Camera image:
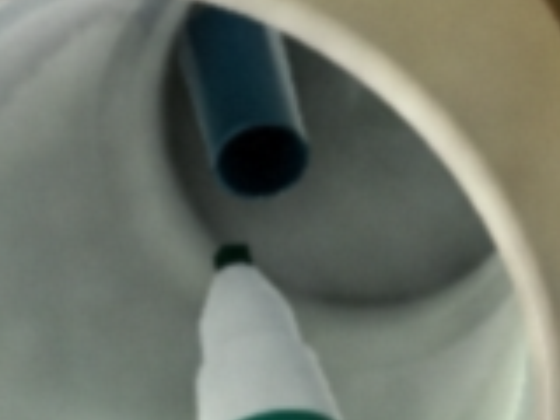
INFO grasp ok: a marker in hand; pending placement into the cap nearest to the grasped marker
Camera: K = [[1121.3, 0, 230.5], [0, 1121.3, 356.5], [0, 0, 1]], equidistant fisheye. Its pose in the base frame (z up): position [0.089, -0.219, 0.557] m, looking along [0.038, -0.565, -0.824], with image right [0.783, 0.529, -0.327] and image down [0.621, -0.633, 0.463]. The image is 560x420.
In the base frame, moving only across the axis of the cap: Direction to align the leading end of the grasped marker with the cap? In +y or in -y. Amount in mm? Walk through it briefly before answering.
Move right ≈ 6.6 mm, along [0.61, 0.69, -0.39]
Move away from the camera ≈ -3.0 mm, along [0.58, -0.73, -0.37]
y: 6.6 × 0.69 + -3.0 × -0.73 = 6.7 mm
Final answer: +y, 6.7 mm
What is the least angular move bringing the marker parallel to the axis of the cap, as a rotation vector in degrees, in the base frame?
[0, 0, 0]
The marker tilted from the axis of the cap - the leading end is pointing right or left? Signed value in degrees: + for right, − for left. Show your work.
Leading end at (234, 246)
30 mm back along its center line: (271, 409)
If it were straight, that would be at (270, 409)
The difference has a component of 0.8 px right
At about 8.27 px/mm, that's 0.8 / 8.27 = 0.1 mm
Its tail end leans asin(0.1 / 30) = 0° that way
Final answer: 0
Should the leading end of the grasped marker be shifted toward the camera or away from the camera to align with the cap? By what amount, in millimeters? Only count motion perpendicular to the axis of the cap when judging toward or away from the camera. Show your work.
Leading end at (234, 246), cap at (261, 161)
Gap along the axis ≈ 13.6 mm
Pushed straight in, it lands at (221, 186)
Its miss has a component of 15.7 px away from the camera
Scale that way ≈ 5.3 px/mm
Offset = 15.7 / 5.3 = 3.0 mm
Final answer: Toward, 3.0 mm
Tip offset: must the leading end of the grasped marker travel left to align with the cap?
No
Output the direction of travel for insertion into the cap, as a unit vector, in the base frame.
[-0.53, 0.00, -0.85]
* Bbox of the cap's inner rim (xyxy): [217, 124, 304, 195]
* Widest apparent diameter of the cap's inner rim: 89 px
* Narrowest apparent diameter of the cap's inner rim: 69 px
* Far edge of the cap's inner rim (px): (268, 194)
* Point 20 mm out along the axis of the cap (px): (285, 250)
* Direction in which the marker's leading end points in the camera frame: [-0.14, -0.73, 0.67]
